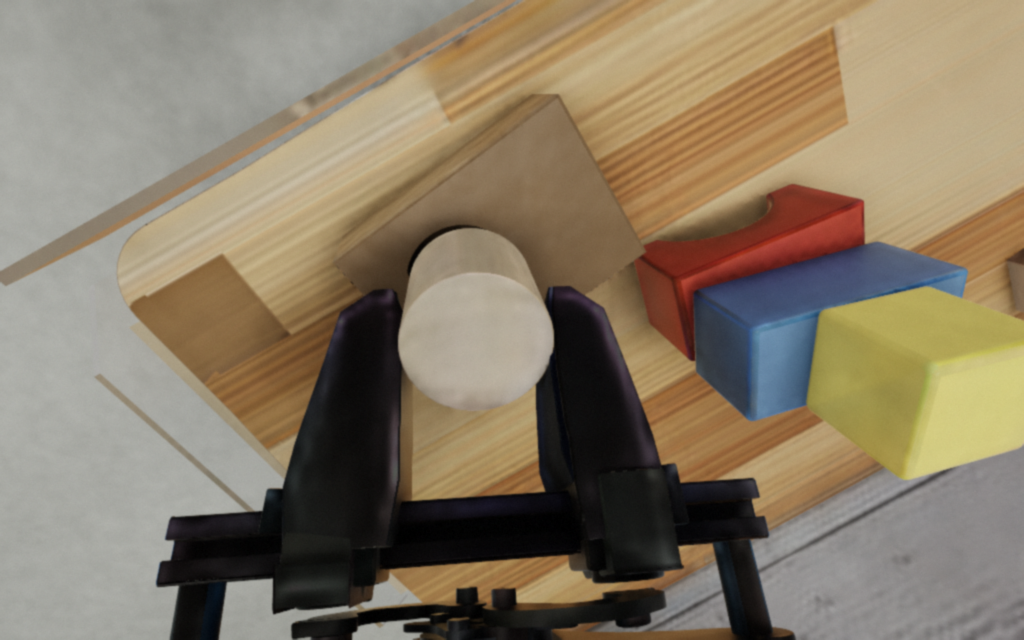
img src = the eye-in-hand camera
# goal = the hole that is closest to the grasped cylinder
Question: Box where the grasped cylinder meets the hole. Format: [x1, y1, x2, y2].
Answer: [300, 130, 520, 350]
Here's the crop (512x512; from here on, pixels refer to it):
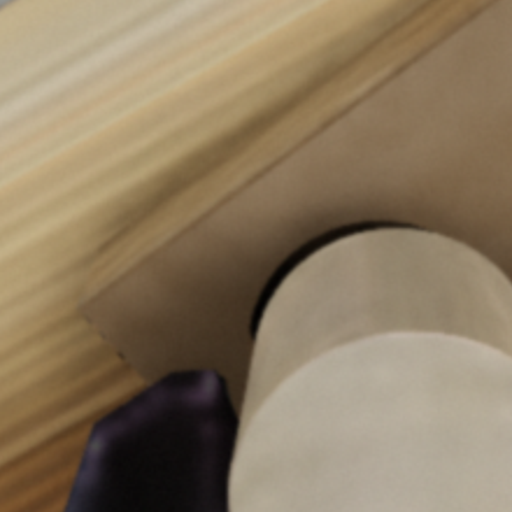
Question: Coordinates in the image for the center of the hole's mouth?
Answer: (378, 347)
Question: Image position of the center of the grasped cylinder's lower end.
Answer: (397, 364)
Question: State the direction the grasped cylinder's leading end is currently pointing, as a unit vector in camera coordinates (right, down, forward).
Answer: [-0.11, -0.42, 0.90]
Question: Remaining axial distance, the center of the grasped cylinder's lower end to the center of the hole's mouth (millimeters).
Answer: 15.0 mm
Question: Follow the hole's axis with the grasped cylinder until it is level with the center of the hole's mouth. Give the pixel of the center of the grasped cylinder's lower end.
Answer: (379, 319)
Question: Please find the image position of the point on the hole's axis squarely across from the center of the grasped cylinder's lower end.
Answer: (396, 396)
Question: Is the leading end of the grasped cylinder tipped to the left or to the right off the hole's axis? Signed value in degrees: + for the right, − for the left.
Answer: 5
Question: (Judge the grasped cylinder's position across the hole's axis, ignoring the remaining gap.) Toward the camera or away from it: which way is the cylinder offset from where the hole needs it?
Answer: Toward
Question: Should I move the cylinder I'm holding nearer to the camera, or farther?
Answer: I should move it farther.
